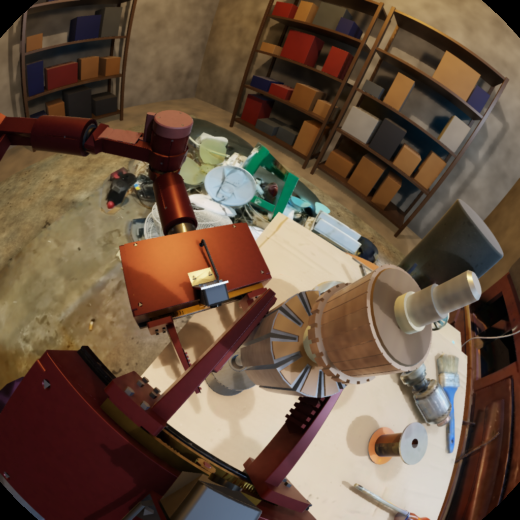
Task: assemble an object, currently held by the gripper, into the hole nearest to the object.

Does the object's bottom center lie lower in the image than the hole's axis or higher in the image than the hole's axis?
lower
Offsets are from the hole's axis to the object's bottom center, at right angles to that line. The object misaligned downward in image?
Yes
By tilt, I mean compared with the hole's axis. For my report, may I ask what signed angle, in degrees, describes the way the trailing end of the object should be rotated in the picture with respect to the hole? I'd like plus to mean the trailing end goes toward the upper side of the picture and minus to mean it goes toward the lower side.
+10°
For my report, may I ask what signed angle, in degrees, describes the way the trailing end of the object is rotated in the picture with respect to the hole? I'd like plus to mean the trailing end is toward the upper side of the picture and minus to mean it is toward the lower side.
-10°
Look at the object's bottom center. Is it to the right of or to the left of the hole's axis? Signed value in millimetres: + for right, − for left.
-3
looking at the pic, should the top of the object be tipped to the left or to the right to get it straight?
left
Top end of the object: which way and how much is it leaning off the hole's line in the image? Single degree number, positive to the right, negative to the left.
4°
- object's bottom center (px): (240, 360)
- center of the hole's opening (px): (238, 361)
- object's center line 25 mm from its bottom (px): (249, 358)
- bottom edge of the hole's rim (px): (238, 368)
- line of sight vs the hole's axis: 18°
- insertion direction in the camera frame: [-0.29, 0.60, 0.74]
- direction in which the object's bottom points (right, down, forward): [-0.35, 0.44, 0.83]
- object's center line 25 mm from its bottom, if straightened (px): (247, 352)
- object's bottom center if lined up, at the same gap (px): (243, 356)
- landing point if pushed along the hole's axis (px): (235, 365)
